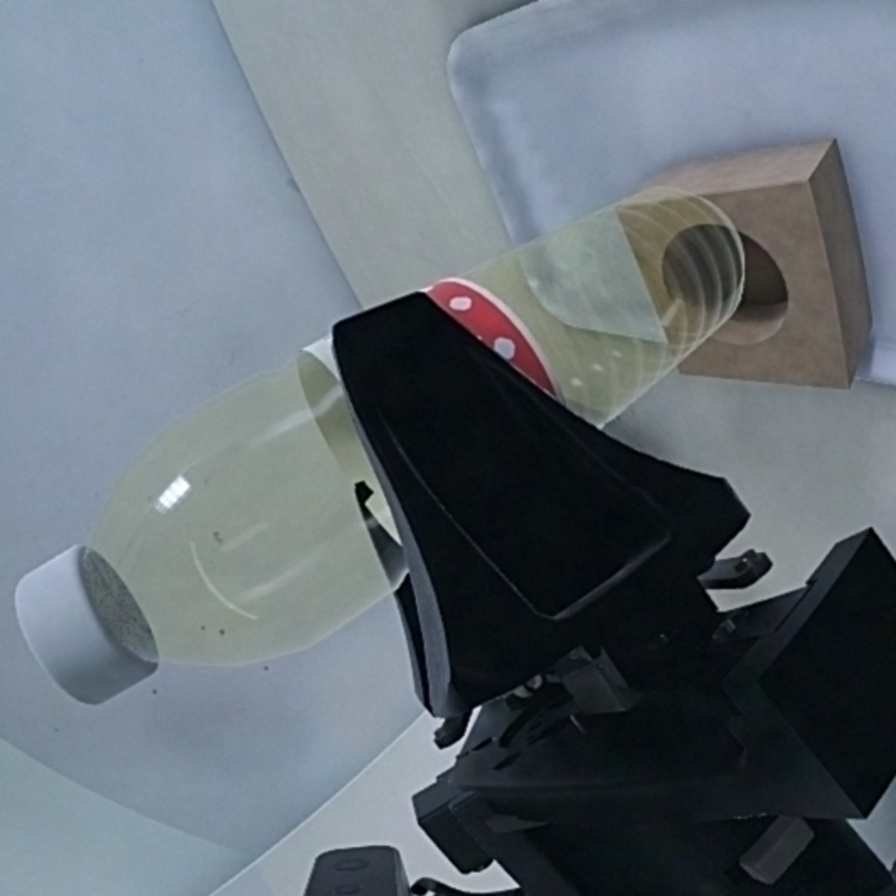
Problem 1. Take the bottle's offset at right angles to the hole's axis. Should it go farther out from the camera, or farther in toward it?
Farther out from the camera, 12.1 mm.
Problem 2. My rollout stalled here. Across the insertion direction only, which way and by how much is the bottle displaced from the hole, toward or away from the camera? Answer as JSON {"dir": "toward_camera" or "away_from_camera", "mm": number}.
{"dir": "toward_camera", "mm": 12.1}
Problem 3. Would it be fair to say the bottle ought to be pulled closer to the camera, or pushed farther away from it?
pushed
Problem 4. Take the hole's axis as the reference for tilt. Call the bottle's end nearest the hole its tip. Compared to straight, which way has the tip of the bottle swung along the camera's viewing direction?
Away from the camera
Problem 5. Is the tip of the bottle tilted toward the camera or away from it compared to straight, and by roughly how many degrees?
Away from the camera, 5.2°
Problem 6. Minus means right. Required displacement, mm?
-18.0 mm
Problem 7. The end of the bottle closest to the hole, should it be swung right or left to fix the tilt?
It should be swung left.
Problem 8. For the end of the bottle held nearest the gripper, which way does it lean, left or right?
left
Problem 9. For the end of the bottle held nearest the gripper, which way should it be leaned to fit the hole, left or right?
right
